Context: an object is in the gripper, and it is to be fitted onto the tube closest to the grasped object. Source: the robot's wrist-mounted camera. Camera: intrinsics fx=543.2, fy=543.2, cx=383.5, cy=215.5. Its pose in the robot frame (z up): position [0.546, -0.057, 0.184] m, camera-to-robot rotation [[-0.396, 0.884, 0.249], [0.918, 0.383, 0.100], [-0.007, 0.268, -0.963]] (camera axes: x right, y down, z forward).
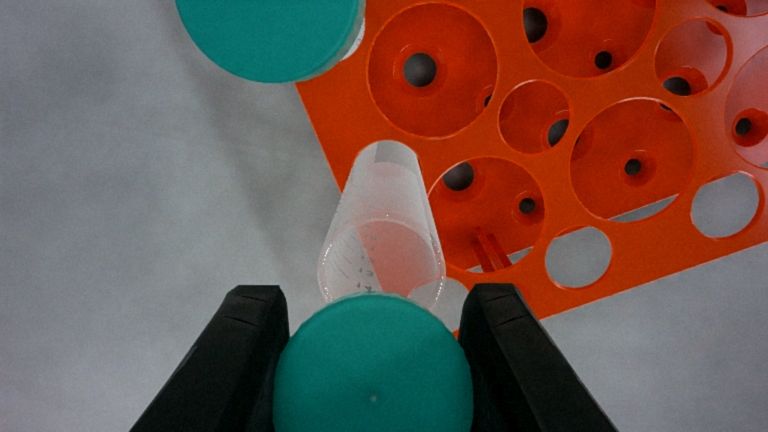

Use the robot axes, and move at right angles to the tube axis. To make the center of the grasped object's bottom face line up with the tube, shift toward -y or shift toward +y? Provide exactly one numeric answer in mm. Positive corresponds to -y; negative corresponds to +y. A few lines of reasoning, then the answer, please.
Move to the right ≈ 0.4 mm, along [-0.36, 0.93, 0.00]
Move away from the viewer ≈ -10.6 mm, along [0.93, 0.36, 0.00]
y: 0.4 × 0.93 + -10.6 × 0.36 = -3.4 mm
Final answer: 3.4
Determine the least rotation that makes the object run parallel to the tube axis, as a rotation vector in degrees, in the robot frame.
[-8, 21, 0]
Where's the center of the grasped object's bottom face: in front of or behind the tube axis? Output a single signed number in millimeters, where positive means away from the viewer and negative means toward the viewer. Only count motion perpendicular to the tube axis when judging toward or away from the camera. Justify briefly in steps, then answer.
Leading end at (373, 380), tube at (381, 274)
Gap along the axis ≈ 7.6 mm
Pushed straight on, it lands at (375, 348)
Its miss has a component of 73.9 px away from the viewer
Scale that way ≈ 6.97 px/mm
Offset = 73.9 / 6.97 = 10.6 mm
Final answer: 10.6
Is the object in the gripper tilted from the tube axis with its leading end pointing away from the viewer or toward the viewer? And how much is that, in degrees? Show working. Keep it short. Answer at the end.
If it were straight, the object would be seen about 32° from end-on
It's seen about 10° from end-on
Its tail end leans 32 - 10 = 22° toward the viewer, so its leading end points away from the viewer
Final answer: away, 22°
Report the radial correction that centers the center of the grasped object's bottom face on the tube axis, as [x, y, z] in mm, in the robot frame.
[-10.0, -3.4, 0.0]
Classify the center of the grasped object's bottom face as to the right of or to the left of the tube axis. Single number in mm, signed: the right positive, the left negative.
-0.4
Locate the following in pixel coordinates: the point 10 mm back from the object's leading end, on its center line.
(372, 398)
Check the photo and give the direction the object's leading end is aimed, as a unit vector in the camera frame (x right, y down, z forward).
[-0.01, 0.12, 0.99]
